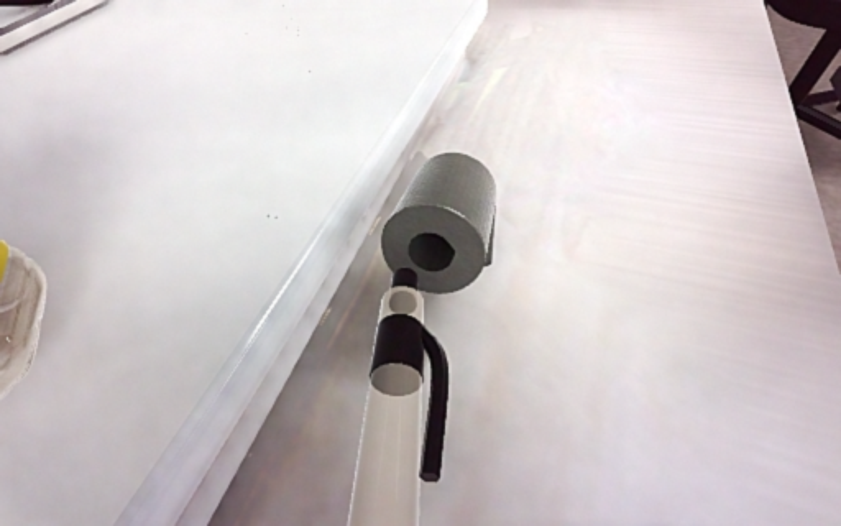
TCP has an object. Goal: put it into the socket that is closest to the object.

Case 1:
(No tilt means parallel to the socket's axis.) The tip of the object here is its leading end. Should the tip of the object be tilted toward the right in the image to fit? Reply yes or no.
yes
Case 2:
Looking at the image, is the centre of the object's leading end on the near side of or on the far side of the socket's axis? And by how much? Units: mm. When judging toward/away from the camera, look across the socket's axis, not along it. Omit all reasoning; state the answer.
3 mm to the near side
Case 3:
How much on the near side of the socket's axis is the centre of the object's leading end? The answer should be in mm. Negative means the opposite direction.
+3
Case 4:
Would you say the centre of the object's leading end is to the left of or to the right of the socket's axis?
left
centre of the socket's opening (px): (431, 252)
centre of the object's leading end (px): (405, 277)
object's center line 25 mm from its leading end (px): (398, 347)
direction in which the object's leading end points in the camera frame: [0.03, -0.59, 0.80]
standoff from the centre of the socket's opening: 20 mm
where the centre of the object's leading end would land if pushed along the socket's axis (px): (421, 239)
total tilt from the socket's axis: 12°
